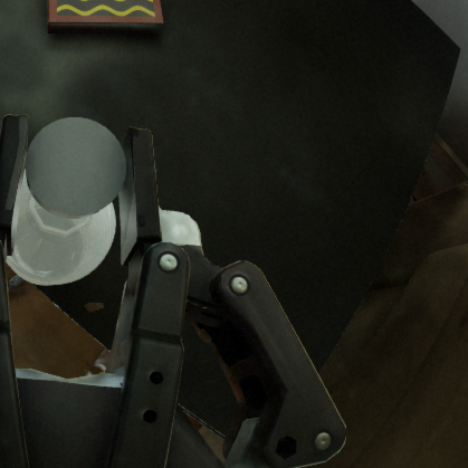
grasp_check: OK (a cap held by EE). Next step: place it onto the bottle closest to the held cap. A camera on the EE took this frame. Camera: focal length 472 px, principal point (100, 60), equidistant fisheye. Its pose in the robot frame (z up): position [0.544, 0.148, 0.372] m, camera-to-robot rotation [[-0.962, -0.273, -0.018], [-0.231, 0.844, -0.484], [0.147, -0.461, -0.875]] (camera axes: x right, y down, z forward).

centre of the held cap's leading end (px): (72, 172)
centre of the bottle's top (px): (62, 202)
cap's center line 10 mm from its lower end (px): (75, 166)
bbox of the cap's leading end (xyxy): [25, 127, 119, 218]
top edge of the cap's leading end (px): (73, 127)
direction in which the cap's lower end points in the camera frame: [-0.14, 0.40, 0.91]
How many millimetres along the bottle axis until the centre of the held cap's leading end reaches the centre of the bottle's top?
Unclear when looking along the axis: probably 13 to 32 mm. A side view would help.
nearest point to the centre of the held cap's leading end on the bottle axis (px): (69, 185)
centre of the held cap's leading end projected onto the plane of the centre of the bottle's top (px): (65, 191)
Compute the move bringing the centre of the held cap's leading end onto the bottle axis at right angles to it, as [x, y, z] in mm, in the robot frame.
[0.0, 4.5, 0.0]
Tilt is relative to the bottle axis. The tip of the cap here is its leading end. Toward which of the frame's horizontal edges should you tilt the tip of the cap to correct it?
Toward the bottom edge
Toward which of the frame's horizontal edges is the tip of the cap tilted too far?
Toward the top edge
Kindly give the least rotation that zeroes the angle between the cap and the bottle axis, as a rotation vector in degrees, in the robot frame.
[4, 1, 0]
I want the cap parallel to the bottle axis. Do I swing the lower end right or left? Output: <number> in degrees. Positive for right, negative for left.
-0.4
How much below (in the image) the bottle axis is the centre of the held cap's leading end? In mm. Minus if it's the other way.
-4.3
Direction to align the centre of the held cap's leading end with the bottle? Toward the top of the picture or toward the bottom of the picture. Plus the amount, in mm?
down, 4.3 mm
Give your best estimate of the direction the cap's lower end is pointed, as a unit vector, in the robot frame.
[0.01, -0.07, -1.00]
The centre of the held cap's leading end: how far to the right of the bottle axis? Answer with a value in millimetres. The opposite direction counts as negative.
1.1
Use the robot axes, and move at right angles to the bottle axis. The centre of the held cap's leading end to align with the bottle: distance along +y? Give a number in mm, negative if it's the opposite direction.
4.5
